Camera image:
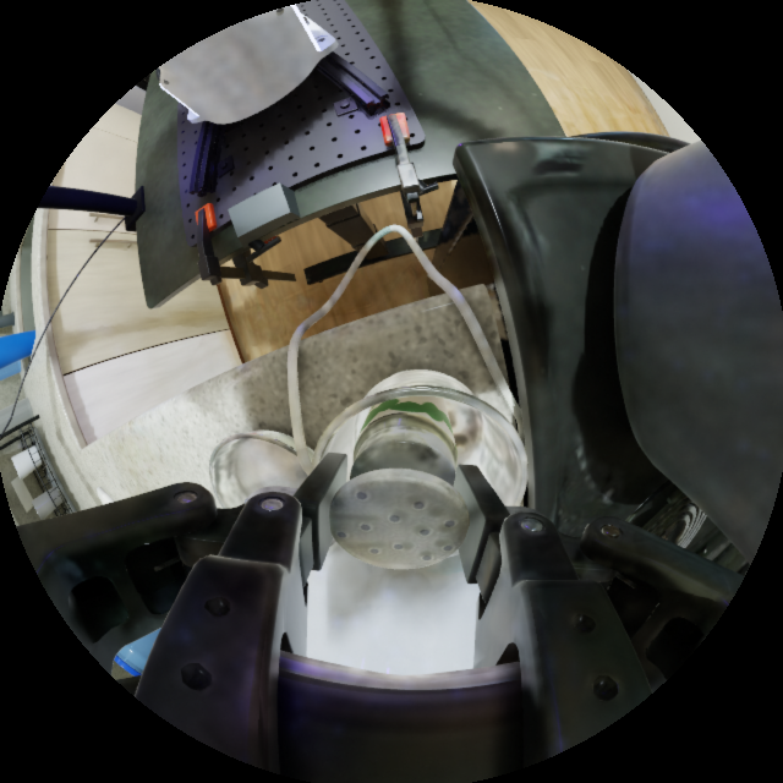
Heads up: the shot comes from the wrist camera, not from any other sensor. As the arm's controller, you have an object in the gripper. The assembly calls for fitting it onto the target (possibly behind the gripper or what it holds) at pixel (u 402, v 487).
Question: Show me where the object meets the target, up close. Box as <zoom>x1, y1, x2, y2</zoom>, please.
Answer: <zoom>250, 340, 530, 620</zoom>
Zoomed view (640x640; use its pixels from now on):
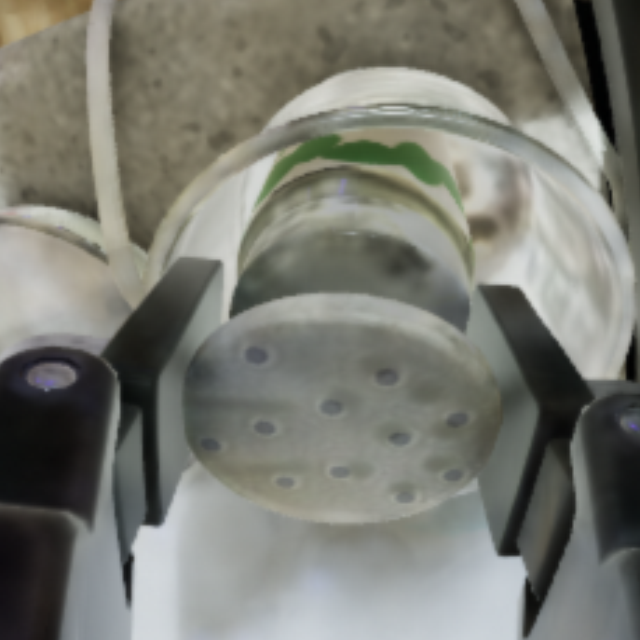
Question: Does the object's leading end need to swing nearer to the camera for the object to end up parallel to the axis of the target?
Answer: No
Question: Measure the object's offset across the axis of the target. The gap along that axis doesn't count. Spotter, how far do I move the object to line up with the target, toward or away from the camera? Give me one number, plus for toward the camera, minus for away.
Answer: -8 mm
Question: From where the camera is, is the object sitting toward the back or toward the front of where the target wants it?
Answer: front
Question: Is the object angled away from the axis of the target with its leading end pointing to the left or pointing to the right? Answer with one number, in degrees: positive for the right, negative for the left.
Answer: -1
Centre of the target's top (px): [349, 337]
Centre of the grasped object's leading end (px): [340, 411]
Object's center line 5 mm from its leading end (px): [338, 441]
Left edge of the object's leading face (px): [186, 393]
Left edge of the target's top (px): [226, 323]
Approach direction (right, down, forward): [0.09, -0.30, 0.95]
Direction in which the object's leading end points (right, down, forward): [0.07, -0.35, 0.93]
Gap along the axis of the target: 26 mm
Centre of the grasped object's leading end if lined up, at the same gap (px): [337, 453]
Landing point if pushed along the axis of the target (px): [352, 297]
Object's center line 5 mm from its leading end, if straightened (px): [337, 440]
